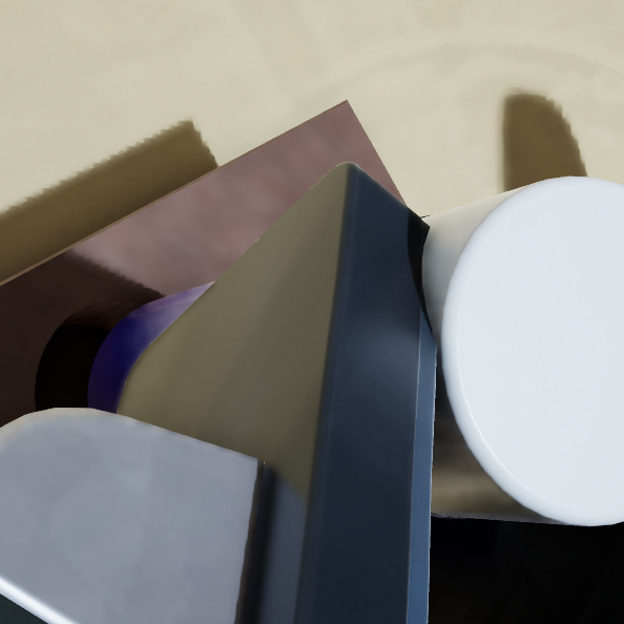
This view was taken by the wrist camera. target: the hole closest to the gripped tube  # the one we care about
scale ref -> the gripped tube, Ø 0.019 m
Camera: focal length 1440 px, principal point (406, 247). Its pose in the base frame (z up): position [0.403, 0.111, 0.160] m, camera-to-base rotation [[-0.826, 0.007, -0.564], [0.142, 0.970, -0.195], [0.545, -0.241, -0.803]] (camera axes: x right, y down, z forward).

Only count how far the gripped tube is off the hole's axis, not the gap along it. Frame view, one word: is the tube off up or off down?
down
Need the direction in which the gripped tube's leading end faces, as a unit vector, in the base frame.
[-0.11, -0.11, -0.99]
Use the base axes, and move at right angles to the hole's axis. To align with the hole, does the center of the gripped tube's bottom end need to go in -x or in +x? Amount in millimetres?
+x, 2.6 mm
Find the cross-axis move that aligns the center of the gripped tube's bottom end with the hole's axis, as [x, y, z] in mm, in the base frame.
[2.6, -1.0, 0.0]
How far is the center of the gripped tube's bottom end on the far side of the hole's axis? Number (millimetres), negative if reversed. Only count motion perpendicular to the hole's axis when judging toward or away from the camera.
2.2
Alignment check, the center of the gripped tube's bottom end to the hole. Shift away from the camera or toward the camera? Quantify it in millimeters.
toward, 2.2 mm
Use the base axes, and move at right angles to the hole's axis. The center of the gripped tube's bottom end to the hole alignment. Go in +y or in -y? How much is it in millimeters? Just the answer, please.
-y, 1.0 mm
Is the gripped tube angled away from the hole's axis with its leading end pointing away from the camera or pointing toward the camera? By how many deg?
away, 7.9 degrees
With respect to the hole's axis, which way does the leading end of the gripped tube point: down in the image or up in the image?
up
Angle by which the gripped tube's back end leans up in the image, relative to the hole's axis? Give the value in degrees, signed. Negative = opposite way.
-4.4
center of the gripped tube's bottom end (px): (185, 396)
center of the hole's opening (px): (136, 396)
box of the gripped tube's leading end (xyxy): [86, 296, 279, 498]
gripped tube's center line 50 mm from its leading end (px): (444, 366)
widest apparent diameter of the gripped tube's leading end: 203 px
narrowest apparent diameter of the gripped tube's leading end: 192 px
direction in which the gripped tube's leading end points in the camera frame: [-0.46, 0.13, 0.88]
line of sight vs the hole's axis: 24.6 degrees
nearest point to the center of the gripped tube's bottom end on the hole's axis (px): (159, 387)
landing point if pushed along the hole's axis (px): (162, 405)
